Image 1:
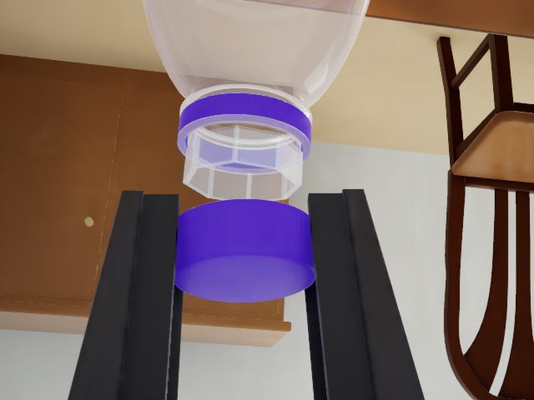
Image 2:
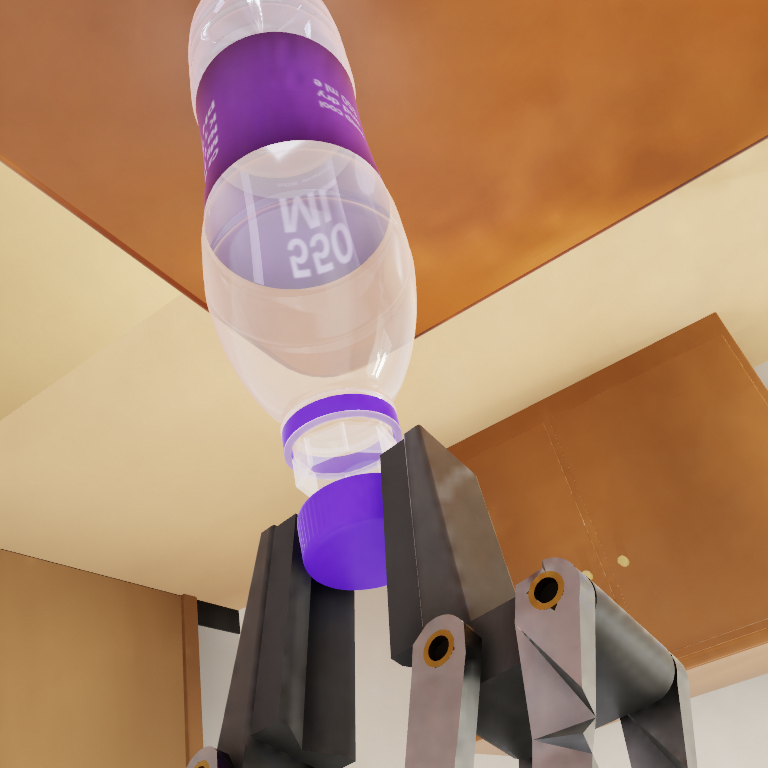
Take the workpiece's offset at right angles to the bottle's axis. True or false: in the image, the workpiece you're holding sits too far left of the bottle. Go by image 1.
False
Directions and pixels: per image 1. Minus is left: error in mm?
1 mm
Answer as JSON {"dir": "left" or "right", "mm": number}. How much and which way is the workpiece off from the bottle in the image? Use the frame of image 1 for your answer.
{"dir": "right", "mm": 1}
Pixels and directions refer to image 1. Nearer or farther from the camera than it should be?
farther
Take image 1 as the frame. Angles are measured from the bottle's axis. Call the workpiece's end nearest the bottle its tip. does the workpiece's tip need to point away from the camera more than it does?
no
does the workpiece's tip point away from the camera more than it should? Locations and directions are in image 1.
yes
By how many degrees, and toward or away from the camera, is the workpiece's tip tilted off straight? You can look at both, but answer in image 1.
8 degrees, away from the camera.
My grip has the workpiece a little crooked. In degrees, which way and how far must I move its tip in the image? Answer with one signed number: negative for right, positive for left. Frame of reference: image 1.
-4°
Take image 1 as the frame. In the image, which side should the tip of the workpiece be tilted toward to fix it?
Right
